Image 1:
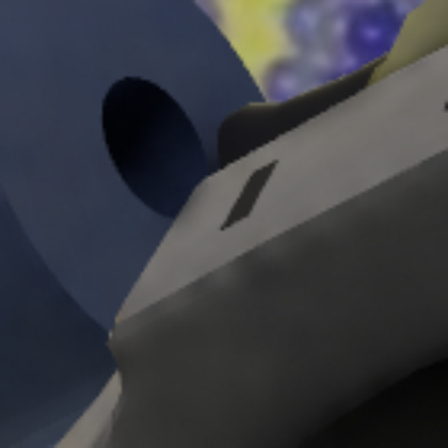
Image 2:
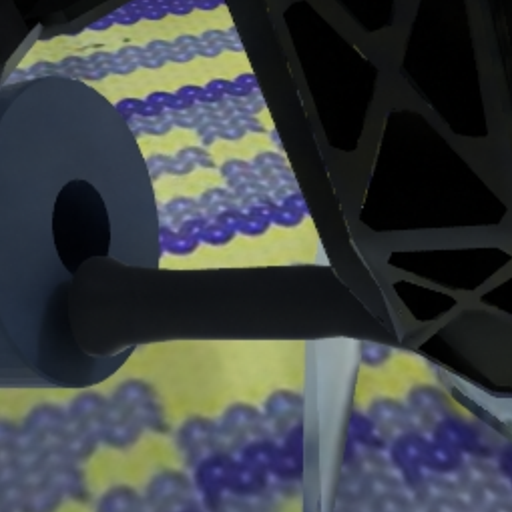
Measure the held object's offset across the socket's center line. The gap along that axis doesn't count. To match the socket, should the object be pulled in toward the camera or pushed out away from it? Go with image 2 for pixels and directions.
Pushed out
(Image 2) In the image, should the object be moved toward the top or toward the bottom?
Top
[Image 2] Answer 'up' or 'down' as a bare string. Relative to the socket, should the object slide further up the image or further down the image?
up
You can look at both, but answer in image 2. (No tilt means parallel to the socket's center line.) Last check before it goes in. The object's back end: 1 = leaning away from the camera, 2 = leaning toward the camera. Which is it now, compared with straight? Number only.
1
